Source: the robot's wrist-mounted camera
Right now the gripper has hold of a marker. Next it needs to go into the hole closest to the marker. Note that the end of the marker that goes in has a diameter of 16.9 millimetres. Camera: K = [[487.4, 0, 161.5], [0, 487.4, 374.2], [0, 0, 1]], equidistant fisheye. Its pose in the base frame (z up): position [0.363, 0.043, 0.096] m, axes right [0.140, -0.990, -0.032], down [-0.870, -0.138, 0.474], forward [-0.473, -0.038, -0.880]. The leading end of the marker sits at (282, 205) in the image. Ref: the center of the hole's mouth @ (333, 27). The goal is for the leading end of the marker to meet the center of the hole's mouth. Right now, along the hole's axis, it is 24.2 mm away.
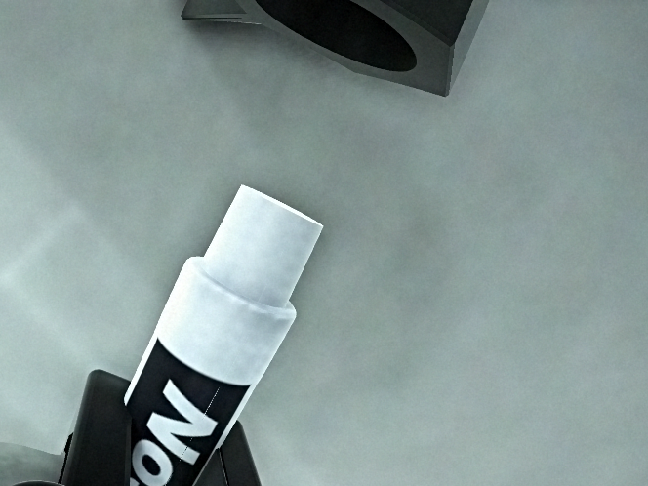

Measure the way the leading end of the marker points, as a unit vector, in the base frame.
[0.97, -0.25, 0.00]
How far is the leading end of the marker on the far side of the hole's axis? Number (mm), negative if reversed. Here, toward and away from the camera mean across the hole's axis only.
3.4
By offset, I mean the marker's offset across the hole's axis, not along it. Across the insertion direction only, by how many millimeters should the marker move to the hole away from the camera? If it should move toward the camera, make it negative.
-3.4 mm
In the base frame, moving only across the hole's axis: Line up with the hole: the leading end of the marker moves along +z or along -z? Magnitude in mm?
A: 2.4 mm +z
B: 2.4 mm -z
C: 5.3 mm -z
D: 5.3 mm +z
A
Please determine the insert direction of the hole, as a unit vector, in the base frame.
[0.97, -0.25, 0.00]
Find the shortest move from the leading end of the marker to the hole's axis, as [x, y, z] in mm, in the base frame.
[1.1, 4.4, 2.4]
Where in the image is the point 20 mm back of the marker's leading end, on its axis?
(218, 332)
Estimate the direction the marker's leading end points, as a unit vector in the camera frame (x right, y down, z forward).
[0.39, -0.81, -0.45]
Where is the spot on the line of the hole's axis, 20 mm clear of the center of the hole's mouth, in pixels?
(269, 162)
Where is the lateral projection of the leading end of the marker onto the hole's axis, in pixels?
(255, 192)
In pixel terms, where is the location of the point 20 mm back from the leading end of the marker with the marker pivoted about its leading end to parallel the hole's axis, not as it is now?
(219, 332)
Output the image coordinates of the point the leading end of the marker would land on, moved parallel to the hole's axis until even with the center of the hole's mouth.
(358, 47)
